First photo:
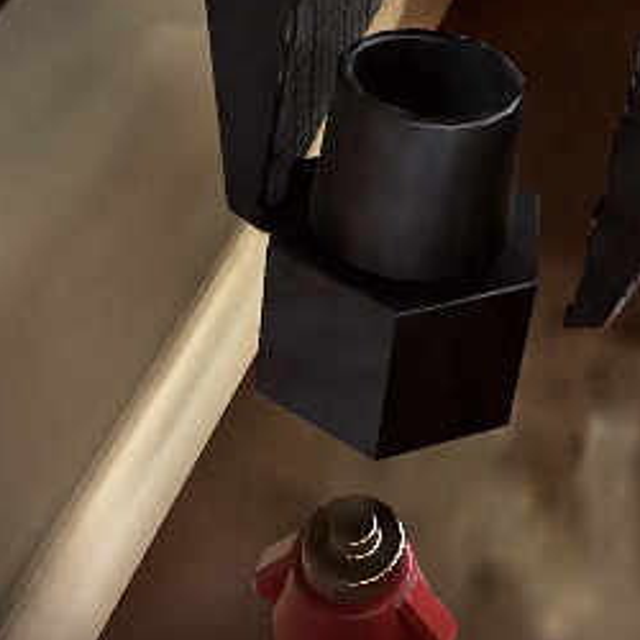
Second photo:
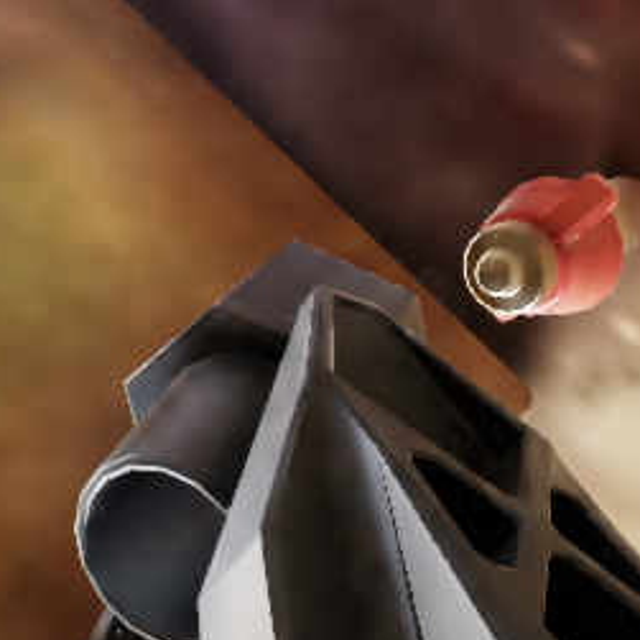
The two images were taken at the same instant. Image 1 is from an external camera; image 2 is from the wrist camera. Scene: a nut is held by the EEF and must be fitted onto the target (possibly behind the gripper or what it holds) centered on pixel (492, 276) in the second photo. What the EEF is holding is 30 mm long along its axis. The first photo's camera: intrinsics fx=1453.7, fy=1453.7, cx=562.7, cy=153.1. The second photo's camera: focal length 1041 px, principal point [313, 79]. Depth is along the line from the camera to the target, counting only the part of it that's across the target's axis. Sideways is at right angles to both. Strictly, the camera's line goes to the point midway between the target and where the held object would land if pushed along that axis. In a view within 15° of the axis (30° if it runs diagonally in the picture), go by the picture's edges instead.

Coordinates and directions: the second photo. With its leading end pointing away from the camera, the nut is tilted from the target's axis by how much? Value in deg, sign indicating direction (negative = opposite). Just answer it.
5
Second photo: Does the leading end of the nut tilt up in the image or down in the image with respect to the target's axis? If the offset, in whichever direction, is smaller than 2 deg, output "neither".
up
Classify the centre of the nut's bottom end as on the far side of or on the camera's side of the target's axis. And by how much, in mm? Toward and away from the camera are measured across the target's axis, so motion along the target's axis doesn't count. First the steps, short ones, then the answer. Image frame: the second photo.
The second photo: leading end at [323, 363], target at [492, 276]
The first photo: leading end at [389, 363], target at [354, 522]
Let g be the gap along the axis, d the offset away from the second photo's camera, and s the offset downward in the second photo
s ≈ 0.2 mm
In the second photo it looks 17.9 mm out along the axis: 0.45 g + 0.89 d = 17.9
In the first photo it looks 13.6 mm out along the axis: 0.5 g - 0.61 d + 0.61 s = 13.6
Solving: g = 31.8 mm, d = 4.0 mm
So: far side, 4.0 mm
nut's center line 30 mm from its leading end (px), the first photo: [432, 72]
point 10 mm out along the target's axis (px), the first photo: [354, 471]
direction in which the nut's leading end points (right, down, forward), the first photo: [-0.18, 0.83, 0.53]
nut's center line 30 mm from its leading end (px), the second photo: [163, 557]
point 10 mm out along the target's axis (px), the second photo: [455, 294]
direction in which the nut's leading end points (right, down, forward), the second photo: [0.37, -0.19, 0.91]
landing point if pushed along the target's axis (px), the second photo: [466, 291]
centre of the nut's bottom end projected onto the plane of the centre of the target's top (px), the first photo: [383, 544]
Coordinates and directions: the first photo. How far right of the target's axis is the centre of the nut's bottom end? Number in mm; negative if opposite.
3.1
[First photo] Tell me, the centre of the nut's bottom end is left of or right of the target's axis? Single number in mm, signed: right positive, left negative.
3.1
